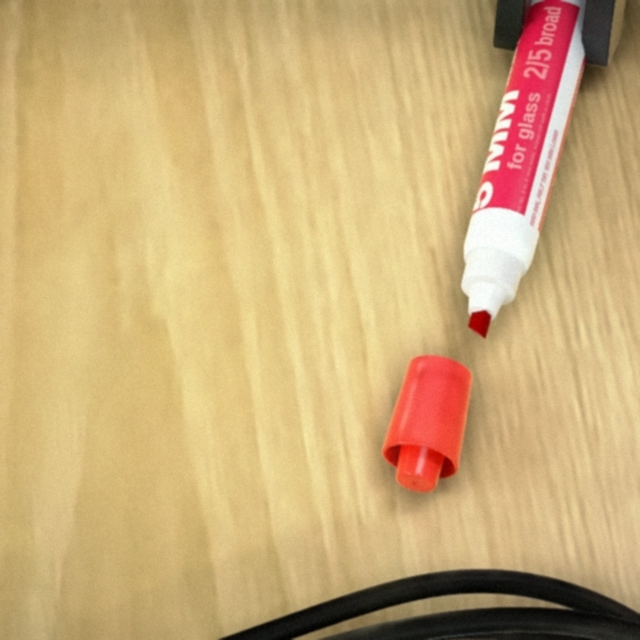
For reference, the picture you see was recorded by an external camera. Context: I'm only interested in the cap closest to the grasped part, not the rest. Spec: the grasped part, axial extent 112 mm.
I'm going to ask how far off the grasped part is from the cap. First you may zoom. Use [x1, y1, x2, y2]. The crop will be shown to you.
[350, 160, 590, 400]
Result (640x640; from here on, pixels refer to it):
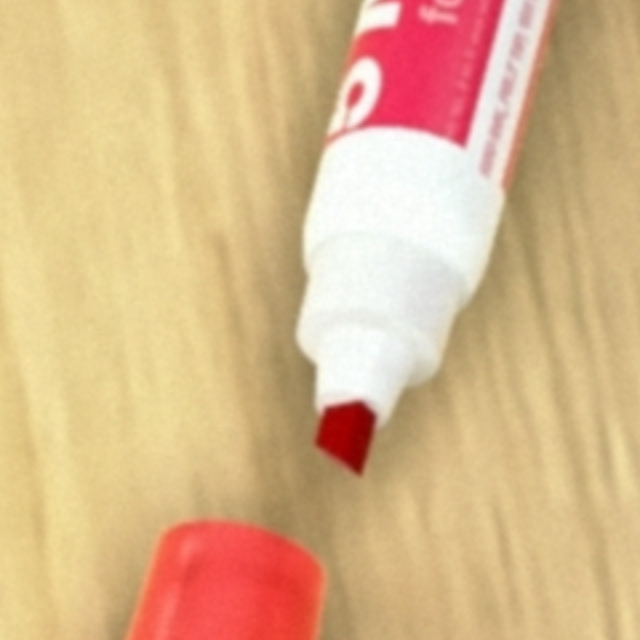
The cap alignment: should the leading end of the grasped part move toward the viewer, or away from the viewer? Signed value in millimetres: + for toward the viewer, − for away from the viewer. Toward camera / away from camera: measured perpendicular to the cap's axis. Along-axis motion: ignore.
-8.3
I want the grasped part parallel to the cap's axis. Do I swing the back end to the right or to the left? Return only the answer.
Left
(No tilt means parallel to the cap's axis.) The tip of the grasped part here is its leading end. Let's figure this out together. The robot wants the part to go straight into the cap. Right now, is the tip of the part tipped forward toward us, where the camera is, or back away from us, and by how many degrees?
Forward toward us, 4 degrees.
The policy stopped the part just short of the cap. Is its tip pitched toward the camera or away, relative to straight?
Its tip is pitched toward the camera.
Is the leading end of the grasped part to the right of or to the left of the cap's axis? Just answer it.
Right
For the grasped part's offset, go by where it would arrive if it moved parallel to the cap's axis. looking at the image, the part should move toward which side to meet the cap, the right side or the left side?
the left side
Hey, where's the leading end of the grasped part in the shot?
x=341, y=472
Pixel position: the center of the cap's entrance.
x=242, y=560
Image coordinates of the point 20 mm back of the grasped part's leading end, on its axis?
x=392, y=281
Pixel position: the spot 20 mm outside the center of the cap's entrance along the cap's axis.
x=287, y=360
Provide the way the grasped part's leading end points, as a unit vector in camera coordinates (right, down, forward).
[-0.26, 0.84, -0.48]
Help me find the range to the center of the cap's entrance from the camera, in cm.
44.0 cm
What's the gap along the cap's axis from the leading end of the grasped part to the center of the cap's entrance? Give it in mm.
6.4 mm
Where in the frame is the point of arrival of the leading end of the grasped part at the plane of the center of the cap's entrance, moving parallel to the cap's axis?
x=327, y=538
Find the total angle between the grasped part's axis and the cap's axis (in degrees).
4
